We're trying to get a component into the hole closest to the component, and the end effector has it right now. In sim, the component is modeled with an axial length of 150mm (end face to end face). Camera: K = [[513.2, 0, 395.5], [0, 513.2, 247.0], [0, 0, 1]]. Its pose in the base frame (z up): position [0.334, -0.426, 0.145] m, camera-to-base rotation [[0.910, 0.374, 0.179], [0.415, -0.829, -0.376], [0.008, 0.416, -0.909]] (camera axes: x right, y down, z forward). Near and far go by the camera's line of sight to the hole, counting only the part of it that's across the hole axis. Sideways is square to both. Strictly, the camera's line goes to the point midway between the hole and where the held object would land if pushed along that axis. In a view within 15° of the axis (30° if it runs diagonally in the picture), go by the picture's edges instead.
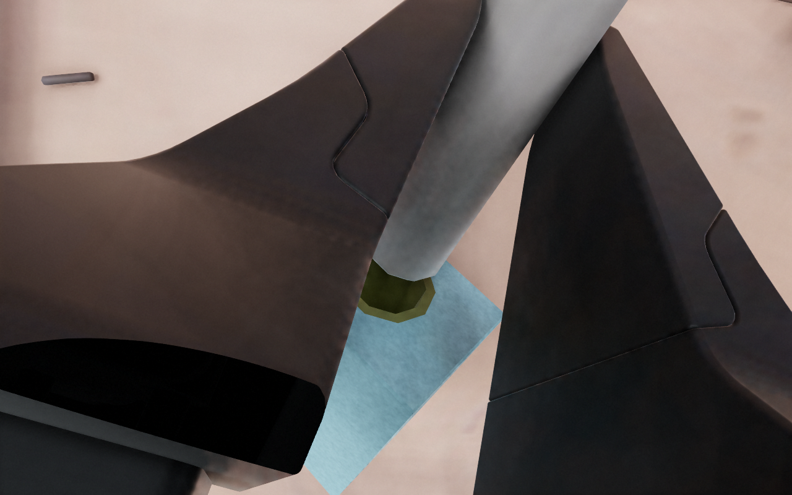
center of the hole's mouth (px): (386, 277)
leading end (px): (400, 254)
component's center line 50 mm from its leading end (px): (532, 29)
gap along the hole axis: 5.0 mm
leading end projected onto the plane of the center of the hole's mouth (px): (391, 269)

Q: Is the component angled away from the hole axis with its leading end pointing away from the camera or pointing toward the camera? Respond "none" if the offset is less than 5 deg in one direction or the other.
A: none

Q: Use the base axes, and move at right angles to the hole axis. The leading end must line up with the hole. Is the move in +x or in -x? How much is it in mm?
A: -x, 0.7 mm

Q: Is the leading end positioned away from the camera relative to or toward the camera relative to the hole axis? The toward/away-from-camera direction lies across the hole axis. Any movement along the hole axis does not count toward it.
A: away

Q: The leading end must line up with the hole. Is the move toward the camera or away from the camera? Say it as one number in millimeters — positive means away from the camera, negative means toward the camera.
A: -2.8

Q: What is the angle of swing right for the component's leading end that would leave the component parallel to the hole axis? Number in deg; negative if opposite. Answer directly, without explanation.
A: 0.5

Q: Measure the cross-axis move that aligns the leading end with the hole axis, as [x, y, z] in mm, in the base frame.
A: [-0.7, -1.0, 2.5]

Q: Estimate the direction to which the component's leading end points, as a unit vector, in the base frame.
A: [0.03, -0.92, -0.38]

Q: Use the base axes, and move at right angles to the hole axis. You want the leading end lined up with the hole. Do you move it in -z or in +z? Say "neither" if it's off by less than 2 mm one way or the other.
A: +z
